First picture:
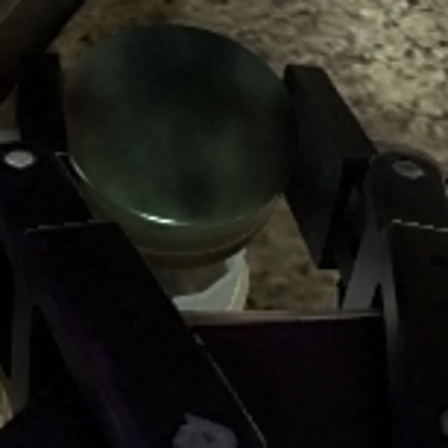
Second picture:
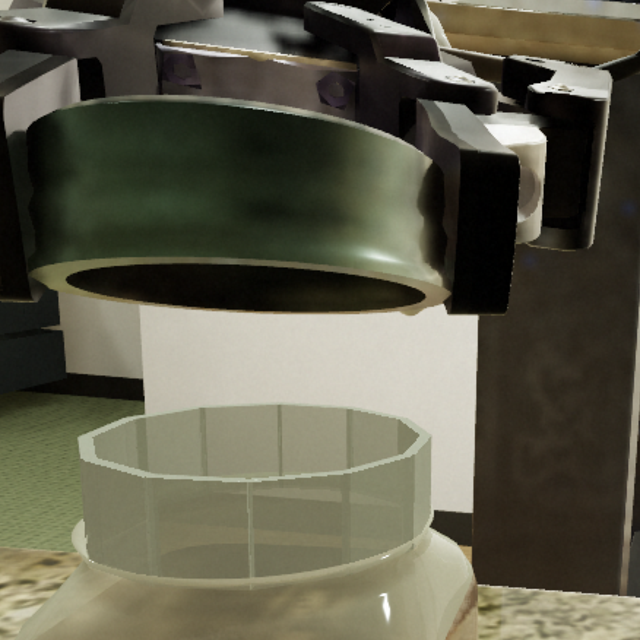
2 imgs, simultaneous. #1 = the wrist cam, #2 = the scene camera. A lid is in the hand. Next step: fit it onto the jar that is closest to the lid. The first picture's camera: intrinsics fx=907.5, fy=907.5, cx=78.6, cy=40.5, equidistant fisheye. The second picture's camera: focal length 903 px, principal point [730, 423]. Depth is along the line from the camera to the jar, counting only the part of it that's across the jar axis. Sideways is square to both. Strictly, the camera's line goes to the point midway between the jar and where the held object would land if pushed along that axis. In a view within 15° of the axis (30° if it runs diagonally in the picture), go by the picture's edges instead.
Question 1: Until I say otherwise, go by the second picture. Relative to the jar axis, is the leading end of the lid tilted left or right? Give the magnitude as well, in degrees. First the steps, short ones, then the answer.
Leading end at [261, 293]
10 mm back along its center line: [259, 210]
If it were straight, that would be at [259, 208]
The difference has a component of 0.0 px left
At about 9.5 px/mm, that's 0.0 / 9.5 = 0.0 mm
Its upper end leans asin(0.0 / 10) = 0° that way
Final answer: 0°

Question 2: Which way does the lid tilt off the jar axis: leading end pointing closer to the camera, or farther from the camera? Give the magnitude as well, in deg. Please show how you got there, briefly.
If it were straight, the lid would be seen about 84° from end-on
It's seen about 98° from end-on
Its upper end leans 98 - 84 = 14° farther from the camera, so its leading end points closer to the camera
Final answer: 14° closer

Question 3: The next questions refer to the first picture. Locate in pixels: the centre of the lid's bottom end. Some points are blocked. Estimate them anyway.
[165, 164]

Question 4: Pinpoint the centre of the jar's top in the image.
[152, 229]

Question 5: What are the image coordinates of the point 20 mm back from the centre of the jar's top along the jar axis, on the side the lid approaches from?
[166, 156]

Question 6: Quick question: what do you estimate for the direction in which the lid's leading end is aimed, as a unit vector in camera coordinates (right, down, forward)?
[-0.09, 0.65, 0.76]

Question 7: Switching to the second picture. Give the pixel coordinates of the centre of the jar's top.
[267, 436]

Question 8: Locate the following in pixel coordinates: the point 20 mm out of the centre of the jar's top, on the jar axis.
[263, 274]

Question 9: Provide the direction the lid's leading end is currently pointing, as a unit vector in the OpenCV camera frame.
[0.02, 1.00, 0.00]

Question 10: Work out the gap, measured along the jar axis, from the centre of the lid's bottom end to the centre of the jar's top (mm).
17.8

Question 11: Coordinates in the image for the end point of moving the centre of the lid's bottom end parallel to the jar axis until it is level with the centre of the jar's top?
[265, 436]

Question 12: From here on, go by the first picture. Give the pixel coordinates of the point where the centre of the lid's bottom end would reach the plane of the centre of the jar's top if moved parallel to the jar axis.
[153, 228]
